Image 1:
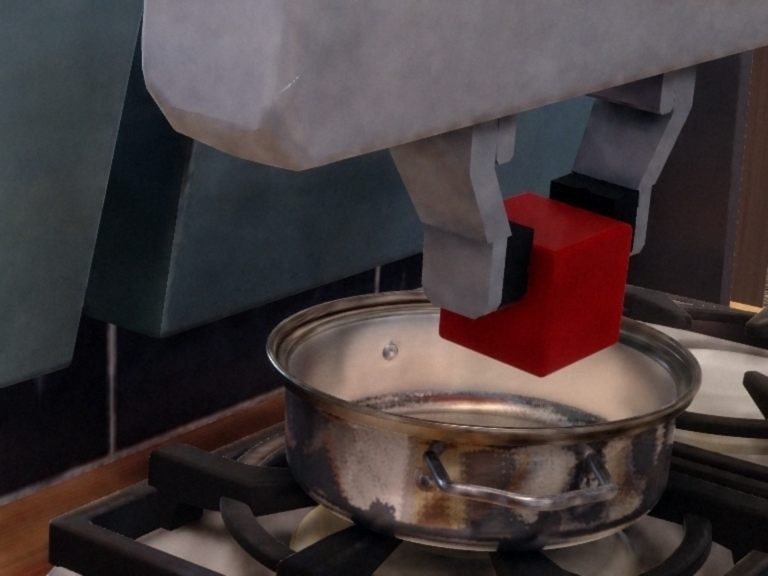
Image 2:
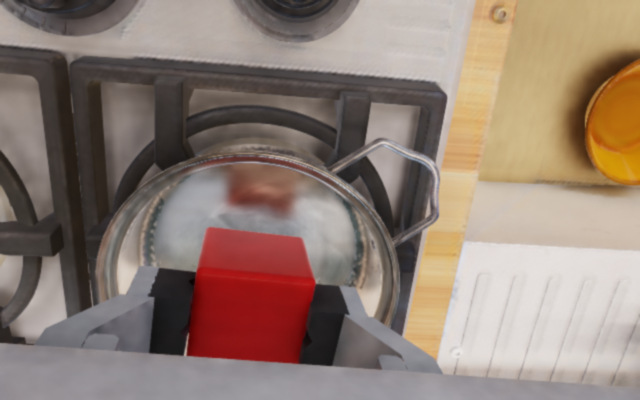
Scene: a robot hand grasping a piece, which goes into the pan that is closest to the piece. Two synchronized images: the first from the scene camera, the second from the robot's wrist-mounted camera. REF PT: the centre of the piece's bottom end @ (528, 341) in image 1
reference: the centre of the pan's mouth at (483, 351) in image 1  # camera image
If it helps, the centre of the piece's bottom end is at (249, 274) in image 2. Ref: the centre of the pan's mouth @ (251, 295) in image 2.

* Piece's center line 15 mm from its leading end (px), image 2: (249, 299)
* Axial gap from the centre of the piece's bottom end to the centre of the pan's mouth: 5 mm
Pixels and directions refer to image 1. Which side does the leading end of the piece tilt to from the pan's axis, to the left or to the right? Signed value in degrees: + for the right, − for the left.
-1
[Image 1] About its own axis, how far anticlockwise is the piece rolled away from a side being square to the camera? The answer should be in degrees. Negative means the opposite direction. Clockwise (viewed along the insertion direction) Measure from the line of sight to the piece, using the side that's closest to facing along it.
-34
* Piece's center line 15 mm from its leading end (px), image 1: (534, 279)
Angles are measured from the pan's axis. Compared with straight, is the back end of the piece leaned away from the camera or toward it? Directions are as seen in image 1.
Toward the camera
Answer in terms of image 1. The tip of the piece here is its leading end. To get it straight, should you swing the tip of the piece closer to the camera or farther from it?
closer
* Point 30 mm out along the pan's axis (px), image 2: (243, 358)
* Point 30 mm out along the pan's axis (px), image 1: (492, 223)
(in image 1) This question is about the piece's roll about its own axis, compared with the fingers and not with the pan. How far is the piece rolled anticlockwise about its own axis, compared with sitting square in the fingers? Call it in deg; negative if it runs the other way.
0
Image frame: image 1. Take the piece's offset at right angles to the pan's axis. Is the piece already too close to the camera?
Yes
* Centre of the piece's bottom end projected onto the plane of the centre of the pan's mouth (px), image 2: (250, 266)
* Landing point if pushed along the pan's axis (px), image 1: (526, 361)
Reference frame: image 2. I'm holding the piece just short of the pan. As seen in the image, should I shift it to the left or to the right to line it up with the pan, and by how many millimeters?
To the right, 2 mm
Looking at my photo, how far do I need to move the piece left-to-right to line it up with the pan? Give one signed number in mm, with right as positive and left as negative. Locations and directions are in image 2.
+2 mm
